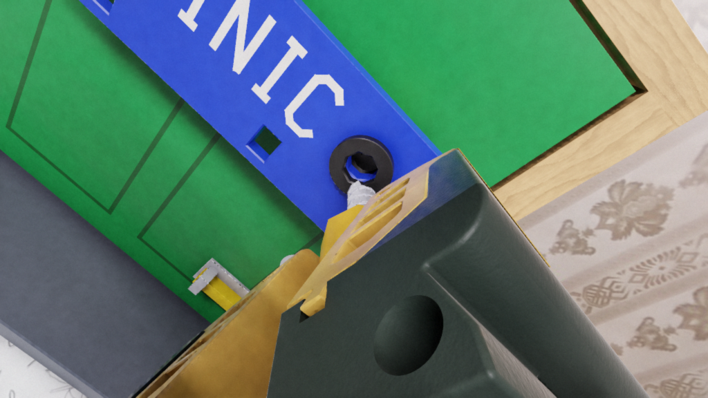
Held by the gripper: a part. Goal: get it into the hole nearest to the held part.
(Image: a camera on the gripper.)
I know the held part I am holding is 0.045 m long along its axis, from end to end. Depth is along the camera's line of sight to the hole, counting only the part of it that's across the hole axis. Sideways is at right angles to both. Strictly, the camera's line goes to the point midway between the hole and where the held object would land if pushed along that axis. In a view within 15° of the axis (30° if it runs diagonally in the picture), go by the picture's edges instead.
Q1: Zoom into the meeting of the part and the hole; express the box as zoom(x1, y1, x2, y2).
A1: zoom(280, 110, 410, 240)
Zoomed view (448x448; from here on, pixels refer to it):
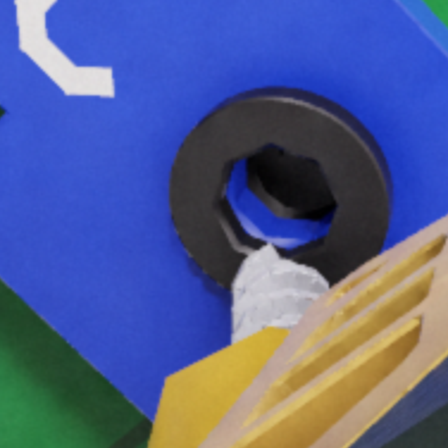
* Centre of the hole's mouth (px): [276, 207]
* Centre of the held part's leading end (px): [279, 282]
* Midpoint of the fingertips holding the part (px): [257, 432]
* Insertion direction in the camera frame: [0.24, -0.45, 0.86]
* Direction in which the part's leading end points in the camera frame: [-0.01, -0.53, 0.85]
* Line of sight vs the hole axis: 26 degrees
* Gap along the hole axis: 2.3 mm
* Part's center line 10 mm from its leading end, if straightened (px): [257, 325]
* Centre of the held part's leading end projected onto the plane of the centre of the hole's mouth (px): [284, 272]

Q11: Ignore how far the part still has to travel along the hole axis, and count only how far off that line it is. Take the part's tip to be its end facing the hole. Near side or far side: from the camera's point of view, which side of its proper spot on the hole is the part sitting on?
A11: Far side

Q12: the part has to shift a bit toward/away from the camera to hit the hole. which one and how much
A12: toward, 6.5 mm

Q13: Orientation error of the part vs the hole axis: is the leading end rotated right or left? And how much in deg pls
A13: 15 degrees left

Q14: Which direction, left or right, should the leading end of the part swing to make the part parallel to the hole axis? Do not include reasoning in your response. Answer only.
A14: Right
